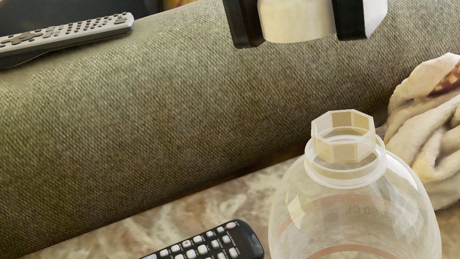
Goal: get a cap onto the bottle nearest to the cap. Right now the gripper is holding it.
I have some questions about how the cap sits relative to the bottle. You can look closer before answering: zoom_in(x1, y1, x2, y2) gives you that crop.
zoom_in(210, 0, 460, 250)
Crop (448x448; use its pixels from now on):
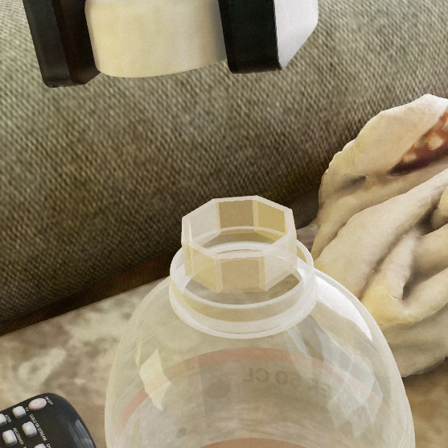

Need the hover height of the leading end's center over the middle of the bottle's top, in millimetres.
38 mm

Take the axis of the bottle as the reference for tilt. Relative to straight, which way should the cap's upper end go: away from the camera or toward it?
Its upper end should go toward the camera.

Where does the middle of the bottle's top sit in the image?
[236, 225]

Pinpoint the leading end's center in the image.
[181, 45]

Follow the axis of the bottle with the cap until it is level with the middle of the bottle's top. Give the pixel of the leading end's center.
[201, 246]

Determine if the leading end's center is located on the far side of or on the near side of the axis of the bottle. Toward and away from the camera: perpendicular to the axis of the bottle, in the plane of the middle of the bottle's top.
Near side

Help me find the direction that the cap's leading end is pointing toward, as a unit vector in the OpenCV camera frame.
[0.26, 0.86, 0.44]

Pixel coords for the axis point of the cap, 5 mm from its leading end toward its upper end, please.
[175, 13]

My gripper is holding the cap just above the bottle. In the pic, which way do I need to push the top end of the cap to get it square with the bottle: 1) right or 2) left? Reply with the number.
1

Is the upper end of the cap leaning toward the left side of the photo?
Yes
